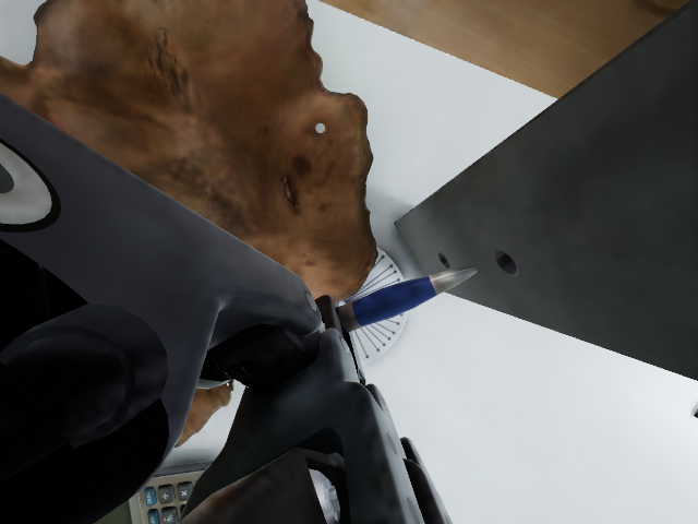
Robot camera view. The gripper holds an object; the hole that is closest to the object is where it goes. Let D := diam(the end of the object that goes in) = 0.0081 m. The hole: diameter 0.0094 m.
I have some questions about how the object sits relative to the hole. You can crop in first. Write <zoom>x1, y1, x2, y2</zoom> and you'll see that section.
<zoom>370, 200, 560, 390</zoom>
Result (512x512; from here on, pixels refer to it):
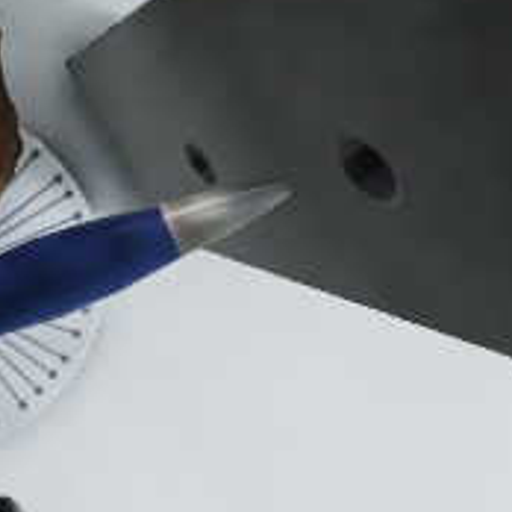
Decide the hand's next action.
Tilt the object's rear end 9.7° down in the image and 15.0° towards the camera, pivoting on its leading end. Shift the object 3.1 mm down in the image. Then guide it straight in.
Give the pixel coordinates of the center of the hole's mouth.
[365, 169]
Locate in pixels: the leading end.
[285, 186]
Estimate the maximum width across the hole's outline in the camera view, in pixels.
80
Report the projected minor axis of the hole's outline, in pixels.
37
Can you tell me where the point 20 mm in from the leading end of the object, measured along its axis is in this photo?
[134, 244]
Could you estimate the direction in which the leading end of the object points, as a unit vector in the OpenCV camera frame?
[0.87, -0.40, -0.29]
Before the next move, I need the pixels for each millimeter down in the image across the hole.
8.5
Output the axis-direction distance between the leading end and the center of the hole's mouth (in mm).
9.3
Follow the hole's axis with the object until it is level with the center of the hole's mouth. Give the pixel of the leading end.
[349, 149]
